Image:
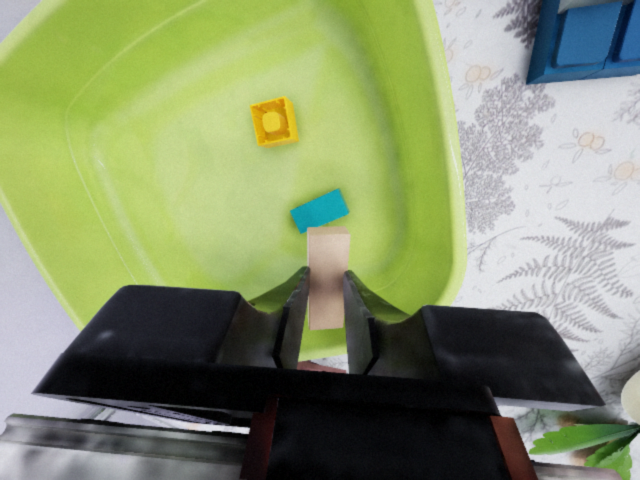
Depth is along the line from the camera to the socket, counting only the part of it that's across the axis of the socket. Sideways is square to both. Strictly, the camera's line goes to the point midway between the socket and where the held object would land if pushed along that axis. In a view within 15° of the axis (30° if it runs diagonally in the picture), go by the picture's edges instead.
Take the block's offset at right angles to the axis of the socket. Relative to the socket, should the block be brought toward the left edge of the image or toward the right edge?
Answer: It should be brought toward the right edge.
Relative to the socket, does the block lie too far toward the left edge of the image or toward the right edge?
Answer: It lies too far toward the left edge.
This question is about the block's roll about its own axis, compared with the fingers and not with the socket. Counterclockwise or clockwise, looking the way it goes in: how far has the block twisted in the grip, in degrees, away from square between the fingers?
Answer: counterclockwise, 10 degrees
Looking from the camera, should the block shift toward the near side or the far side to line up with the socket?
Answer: Near side
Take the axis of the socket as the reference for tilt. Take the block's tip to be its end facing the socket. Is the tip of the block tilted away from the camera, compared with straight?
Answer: No
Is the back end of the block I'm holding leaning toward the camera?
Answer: No.
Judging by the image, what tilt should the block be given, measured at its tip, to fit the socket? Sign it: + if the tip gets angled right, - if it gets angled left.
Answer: -15°
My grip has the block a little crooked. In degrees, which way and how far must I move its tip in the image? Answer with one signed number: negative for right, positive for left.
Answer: 15°
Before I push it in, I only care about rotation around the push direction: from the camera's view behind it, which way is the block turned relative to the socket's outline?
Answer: Counterclockwise
